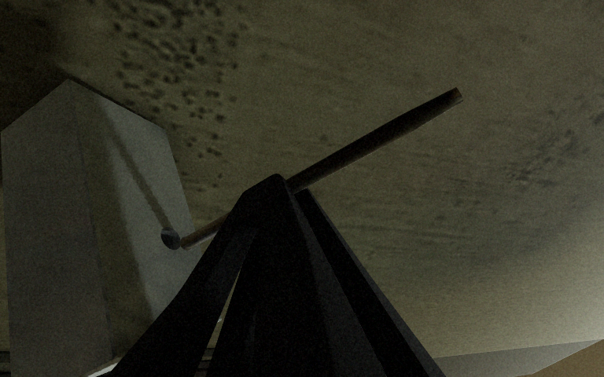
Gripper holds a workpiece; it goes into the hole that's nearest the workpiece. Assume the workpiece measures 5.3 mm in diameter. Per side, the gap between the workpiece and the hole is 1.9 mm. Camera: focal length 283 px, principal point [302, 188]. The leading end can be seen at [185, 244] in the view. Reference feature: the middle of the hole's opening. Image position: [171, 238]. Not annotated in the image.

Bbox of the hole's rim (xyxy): [160, 226, 180, 250]
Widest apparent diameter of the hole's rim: 25 px
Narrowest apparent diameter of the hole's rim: 17 px
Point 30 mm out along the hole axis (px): [239, 198]
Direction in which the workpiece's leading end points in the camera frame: [-0.80, 0.43, 0.43]
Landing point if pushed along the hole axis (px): [178, 248]
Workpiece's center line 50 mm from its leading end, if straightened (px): [304, 176]
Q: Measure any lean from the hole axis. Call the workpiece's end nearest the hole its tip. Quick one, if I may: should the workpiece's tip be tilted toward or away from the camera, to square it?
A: Toward
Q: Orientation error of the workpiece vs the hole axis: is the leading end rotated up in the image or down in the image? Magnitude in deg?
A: Up, 0.3 deg
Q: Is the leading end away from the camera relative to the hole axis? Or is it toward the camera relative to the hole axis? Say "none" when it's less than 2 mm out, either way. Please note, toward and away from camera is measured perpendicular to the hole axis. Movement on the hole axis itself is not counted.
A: none
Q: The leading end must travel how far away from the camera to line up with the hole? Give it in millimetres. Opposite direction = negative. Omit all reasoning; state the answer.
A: -0.6
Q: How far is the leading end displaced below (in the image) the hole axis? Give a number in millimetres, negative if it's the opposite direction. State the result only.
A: 4.4
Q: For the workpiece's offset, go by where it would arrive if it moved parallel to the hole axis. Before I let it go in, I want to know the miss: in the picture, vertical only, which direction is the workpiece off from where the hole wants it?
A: Down
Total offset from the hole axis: 4.5 mm
